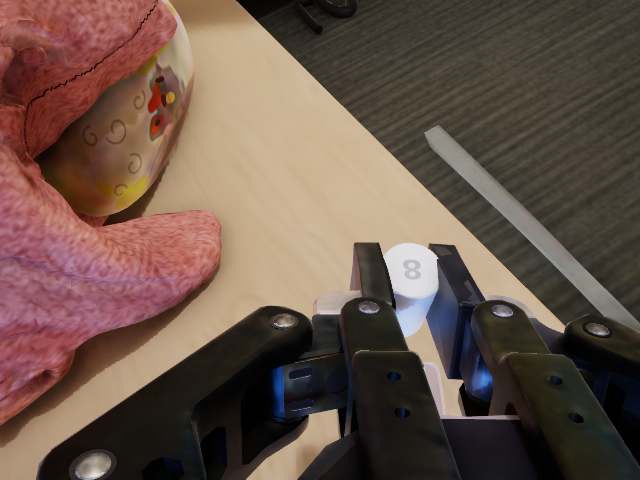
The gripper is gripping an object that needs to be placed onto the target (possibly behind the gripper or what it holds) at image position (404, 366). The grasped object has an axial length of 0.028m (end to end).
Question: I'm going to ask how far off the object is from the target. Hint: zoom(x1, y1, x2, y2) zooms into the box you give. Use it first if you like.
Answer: zoom(320, 200, 510, 390)
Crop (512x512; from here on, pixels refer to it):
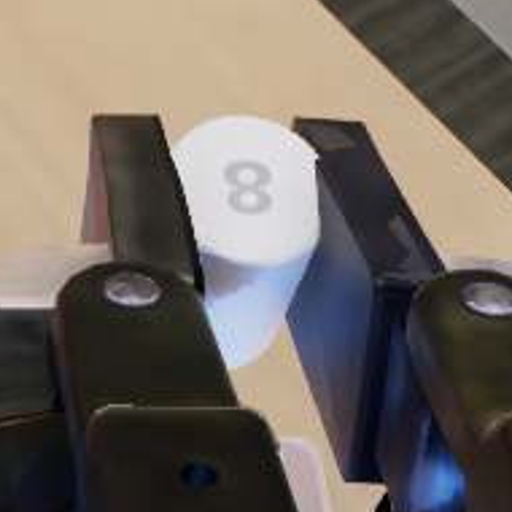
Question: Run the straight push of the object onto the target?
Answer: No. Swing the object's back end 12 degrees left and 5 degrees to the far side, pivoting on its bottom. Move the object 4.9 mm to the near side. Then slide it straight on.
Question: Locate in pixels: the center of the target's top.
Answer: (228,448)
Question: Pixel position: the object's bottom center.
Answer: (205,298)
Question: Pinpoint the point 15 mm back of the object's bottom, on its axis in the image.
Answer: (227,242)
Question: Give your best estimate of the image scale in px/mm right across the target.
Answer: 7.8
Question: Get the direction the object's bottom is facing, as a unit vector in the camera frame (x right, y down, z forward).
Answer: [-0.04, 0.51, 0.86]
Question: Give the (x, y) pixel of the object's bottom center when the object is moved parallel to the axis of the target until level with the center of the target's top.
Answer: (219,413)
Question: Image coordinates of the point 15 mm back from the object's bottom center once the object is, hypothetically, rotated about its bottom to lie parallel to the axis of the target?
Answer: (197,232)
